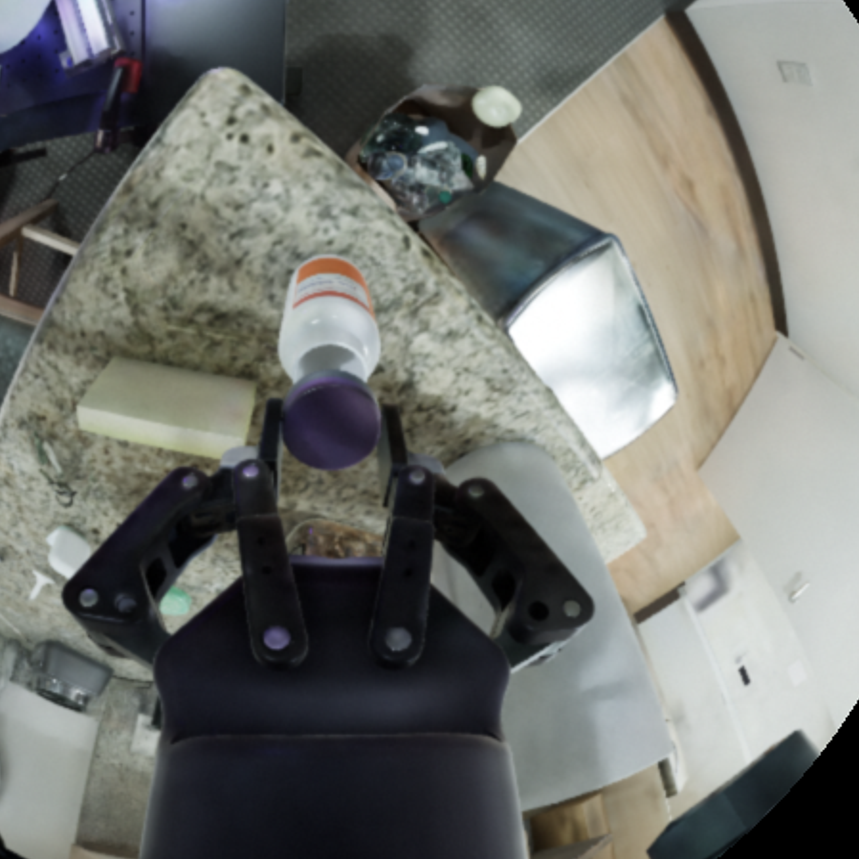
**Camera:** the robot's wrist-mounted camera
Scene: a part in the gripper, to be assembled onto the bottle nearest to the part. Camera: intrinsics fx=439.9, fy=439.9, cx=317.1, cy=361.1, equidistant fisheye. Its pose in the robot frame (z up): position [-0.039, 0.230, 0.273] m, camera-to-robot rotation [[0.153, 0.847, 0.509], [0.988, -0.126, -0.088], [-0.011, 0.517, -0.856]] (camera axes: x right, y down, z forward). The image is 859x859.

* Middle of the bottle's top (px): (330, 375)
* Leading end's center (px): (330, 413)
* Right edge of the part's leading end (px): (378, 411)
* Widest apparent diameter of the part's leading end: 96 px
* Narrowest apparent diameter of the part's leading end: 84 px
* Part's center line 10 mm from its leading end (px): (331, 425)
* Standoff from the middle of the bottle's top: 22.0 mm
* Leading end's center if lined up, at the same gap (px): (330, 404)
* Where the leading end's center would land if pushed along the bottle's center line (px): (329, 383)
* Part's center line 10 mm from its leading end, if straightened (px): (330, 429)

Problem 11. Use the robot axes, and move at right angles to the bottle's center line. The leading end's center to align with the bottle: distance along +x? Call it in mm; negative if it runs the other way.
-4.4

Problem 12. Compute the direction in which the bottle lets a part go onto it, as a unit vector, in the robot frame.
[0.00, 0.00, -1.00]

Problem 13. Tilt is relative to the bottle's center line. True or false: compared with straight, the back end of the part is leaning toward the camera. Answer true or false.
true

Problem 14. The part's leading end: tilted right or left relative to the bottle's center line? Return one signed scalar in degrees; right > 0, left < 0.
-2

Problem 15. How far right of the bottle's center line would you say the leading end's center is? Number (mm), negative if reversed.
-0.3

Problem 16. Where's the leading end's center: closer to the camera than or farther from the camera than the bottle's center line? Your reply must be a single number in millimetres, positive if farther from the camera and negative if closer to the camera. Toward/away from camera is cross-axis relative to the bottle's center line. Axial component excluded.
4.4

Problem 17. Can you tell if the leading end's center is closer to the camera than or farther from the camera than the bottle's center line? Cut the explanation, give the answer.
Farther
